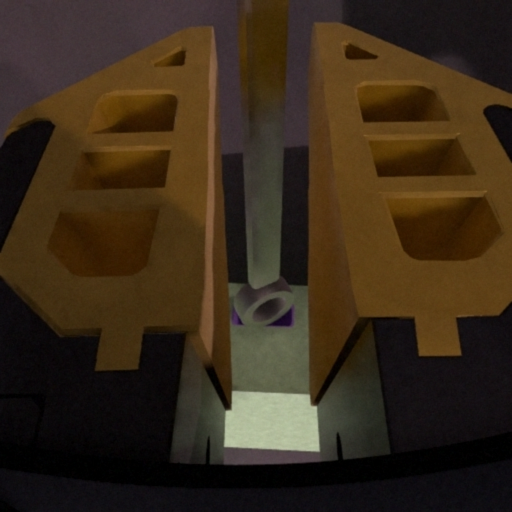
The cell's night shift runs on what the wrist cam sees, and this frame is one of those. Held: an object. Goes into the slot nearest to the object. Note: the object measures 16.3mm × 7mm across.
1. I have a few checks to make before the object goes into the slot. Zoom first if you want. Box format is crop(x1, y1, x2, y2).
crop(140, 140, 360, 360)
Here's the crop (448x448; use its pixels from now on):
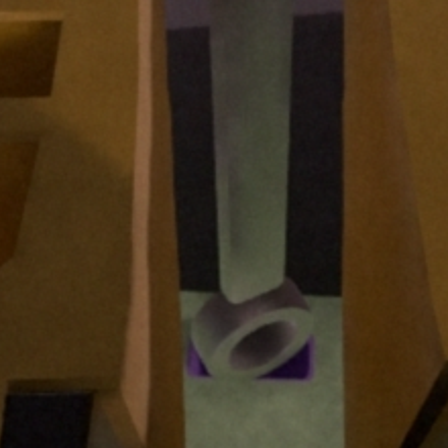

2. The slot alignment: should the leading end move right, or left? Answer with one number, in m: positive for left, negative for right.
0.0002

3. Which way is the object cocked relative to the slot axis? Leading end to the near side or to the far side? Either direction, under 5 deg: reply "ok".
ok

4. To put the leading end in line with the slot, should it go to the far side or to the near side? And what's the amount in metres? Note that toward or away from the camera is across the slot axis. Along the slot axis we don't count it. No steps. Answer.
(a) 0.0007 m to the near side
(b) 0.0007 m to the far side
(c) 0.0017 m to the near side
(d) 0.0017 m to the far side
d

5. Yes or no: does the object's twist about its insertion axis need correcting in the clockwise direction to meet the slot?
Yes

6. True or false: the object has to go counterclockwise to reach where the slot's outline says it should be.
False.
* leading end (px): (252, 358)
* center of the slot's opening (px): (250, 354)
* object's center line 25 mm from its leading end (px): (252, 256)
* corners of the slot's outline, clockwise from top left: (194, 330), (310, 334), (309, 380), (190, 375)
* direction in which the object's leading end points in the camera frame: [0.01, 0.60, 0.80]
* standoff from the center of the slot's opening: 0.0018 m
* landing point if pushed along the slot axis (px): (252, 364)
